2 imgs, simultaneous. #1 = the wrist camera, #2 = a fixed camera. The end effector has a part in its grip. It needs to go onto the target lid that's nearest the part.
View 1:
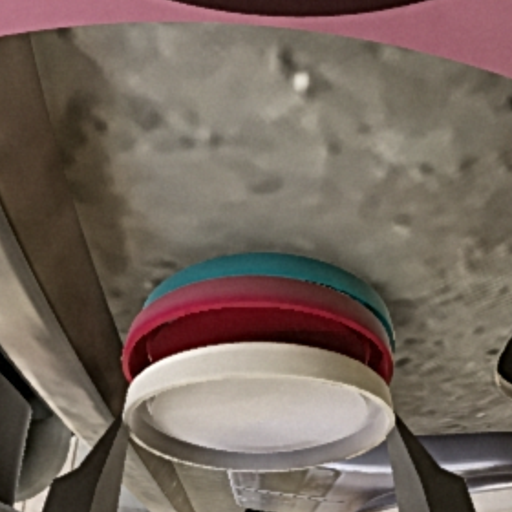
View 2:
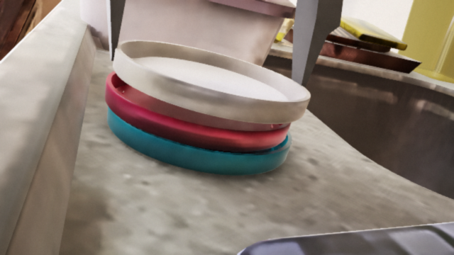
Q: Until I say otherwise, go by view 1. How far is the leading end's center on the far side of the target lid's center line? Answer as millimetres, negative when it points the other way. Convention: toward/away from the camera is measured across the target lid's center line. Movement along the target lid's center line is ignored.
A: 7.6

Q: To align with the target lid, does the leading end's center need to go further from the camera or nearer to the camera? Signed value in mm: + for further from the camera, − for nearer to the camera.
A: -7.6

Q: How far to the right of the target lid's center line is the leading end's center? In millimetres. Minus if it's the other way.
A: 0.7

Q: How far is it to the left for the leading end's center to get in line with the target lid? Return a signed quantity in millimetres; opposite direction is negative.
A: 0.7

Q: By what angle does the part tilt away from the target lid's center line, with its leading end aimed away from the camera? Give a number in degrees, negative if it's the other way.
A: 0.6

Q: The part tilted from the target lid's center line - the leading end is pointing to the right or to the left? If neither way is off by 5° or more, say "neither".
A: neither

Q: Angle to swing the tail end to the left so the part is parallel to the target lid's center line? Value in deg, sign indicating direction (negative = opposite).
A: 1.5
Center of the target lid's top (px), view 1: (257, 383)
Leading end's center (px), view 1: (258, 409)
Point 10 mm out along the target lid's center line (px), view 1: (256, 414)
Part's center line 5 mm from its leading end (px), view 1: (258, 424)
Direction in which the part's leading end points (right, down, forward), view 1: [0.00, -0.83, 0.56]
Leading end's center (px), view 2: (210, 88)
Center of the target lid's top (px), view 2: (201, 94)
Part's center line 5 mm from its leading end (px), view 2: (213, 76)
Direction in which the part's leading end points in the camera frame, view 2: [-0.25, 0.92, 0.30]
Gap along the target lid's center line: 5.4 mm
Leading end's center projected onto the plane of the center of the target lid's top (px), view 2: (207, 100)
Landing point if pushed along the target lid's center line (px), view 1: (259, 394)
